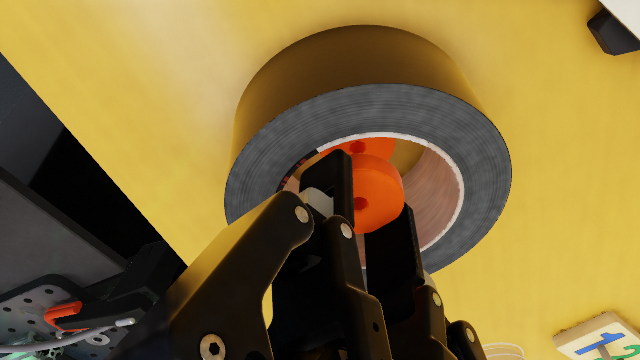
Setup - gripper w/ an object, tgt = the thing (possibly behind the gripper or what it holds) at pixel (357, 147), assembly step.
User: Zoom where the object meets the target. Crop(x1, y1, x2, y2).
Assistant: crop(280, 20, 490, 230)
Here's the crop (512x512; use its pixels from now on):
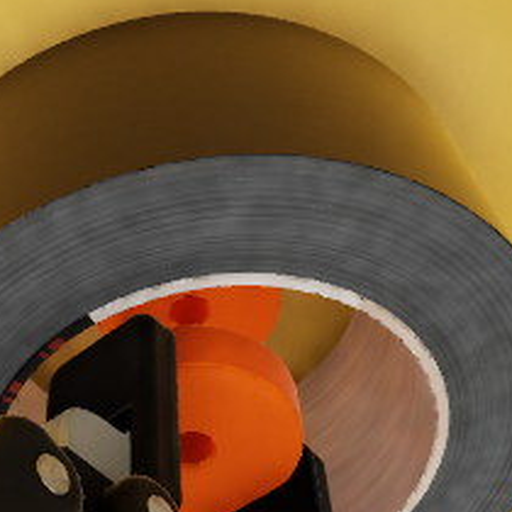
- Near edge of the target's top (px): (174, 236)
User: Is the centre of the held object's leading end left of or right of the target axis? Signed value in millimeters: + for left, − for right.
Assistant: 3.6
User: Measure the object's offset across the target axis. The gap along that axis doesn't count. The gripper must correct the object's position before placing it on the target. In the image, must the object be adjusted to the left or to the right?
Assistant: To the right
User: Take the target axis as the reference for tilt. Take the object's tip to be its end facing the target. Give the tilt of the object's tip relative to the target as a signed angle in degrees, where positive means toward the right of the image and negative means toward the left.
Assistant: +5°
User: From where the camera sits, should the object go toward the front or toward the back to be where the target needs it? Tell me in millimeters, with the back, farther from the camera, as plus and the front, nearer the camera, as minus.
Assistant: +7.5 mm
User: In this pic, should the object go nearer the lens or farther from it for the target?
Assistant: Farther
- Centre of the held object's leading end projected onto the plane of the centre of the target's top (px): (164, 285)
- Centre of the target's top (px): (189, 312)
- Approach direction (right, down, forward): [-0.07, -0.66, 0.74]
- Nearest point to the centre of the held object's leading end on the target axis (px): (215, 434)
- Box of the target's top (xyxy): [97, 233, 281, 381]
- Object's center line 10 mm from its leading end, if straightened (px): (196, 449)
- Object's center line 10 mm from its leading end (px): (191, 450)
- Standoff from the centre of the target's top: 34.2 mm
